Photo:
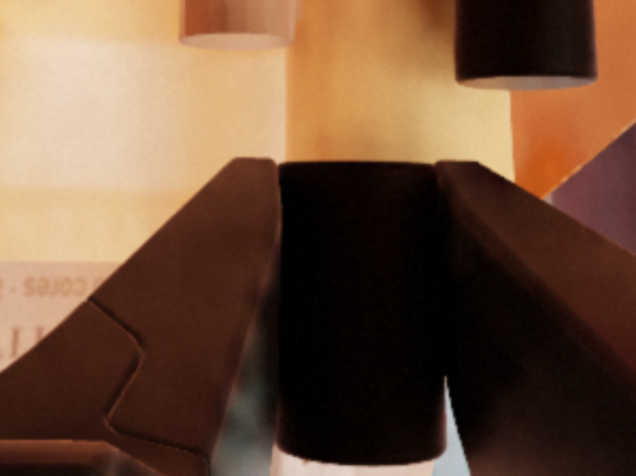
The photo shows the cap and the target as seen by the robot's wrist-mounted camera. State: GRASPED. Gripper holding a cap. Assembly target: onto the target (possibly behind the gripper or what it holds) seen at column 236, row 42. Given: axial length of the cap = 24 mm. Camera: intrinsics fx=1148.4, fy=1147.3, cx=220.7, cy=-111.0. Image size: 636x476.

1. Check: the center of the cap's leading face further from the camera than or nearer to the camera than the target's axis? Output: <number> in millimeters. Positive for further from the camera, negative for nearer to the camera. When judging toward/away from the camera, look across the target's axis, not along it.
-1.1
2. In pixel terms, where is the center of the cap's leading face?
[355, 163]
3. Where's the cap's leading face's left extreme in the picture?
[274, 162]
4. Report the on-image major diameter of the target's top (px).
116
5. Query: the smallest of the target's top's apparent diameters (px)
17
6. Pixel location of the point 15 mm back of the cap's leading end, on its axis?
[358, 339]
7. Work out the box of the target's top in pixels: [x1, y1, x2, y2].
[178, 33, 294, 50]
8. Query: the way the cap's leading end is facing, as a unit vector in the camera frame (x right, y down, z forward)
[0.01, -0.96, 0.27]
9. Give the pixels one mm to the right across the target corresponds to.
10.5
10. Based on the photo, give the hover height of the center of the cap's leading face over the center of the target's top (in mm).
11.1
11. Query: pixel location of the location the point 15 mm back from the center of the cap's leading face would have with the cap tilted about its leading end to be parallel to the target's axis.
[359, 339]
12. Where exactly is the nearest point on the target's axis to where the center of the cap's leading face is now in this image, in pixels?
[235, 162]
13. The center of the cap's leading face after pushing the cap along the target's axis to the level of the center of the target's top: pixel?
[353, 41]
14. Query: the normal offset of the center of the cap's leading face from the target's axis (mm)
11.1
